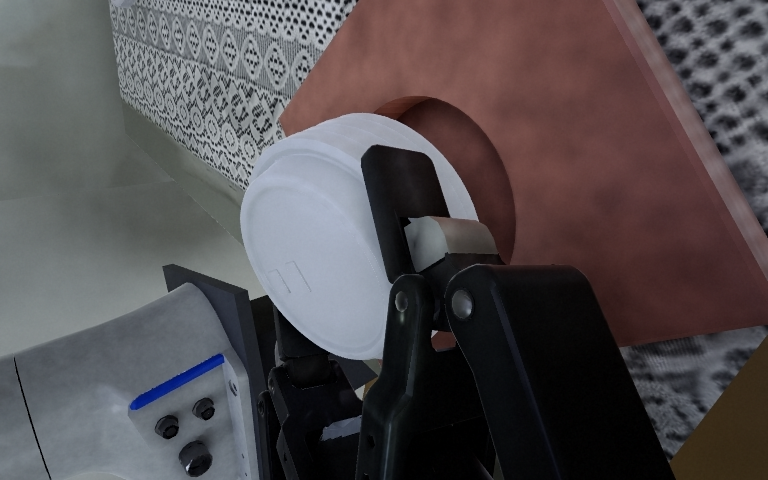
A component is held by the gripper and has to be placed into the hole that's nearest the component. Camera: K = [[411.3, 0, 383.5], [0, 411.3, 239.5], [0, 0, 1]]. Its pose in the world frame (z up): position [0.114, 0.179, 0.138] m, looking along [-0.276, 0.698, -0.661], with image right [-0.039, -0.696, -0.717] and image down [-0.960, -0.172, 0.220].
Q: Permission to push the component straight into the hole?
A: No. Tilt the component's tail end 16° up in the image and 3° away from the camera, pivoting on its leading end. Move the component 6.7 mm towards the camera. Then slide it straight in.
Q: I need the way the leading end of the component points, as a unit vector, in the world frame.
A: [0.24, 0.14, -0.96]
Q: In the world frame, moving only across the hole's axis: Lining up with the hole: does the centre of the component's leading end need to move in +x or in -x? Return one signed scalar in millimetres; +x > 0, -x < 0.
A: +2.4
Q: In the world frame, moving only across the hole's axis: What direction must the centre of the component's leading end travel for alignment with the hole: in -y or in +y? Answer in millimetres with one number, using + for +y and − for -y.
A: -6.3
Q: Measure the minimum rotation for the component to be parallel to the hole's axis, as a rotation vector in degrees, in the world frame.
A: [-8, 14, 0]
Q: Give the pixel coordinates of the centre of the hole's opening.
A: x=412, y=214
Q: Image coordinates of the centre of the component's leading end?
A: x=381, y=223
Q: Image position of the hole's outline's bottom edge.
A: x=441, y=321
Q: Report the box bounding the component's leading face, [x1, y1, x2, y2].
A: [303, 112, 482, 313]
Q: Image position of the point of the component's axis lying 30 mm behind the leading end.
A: x=328, y=262
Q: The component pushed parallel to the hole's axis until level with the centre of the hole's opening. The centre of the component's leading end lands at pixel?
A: x=401, y=217
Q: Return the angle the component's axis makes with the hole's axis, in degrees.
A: 16°
